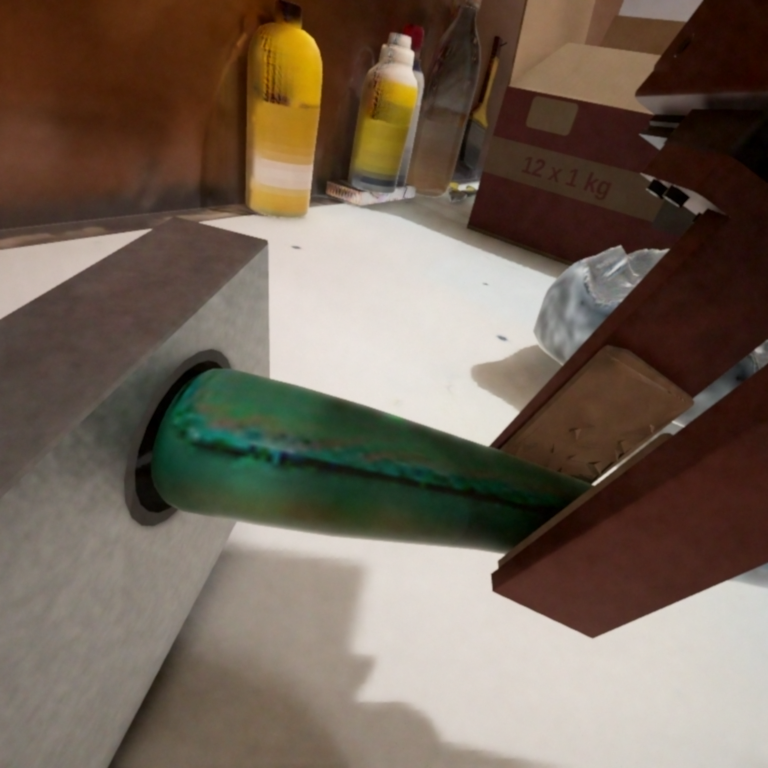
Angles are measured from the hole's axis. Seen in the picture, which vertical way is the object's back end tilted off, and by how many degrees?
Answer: Up, 3°

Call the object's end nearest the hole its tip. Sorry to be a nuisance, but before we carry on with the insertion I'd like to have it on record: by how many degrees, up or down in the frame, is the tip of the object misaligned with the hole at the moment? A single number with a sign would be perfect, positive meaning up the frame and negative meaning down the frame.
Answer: -3°

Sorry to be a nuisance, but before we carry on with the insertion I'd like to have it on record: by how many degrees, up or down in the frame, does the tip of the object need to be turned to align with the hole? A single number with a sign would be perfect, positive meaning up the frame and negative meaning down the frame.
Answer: +3°

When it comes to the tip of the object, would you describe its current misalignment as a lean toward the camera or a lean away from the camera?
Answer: Toward

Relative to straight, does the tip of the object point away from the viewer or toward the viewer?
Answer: toward

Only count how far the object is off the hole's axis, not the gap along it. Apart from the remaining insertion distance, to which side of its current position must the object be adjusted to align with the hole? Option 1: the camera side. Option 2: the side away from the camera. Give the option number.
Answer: 2

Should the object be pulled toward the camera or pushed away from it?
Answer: pushed
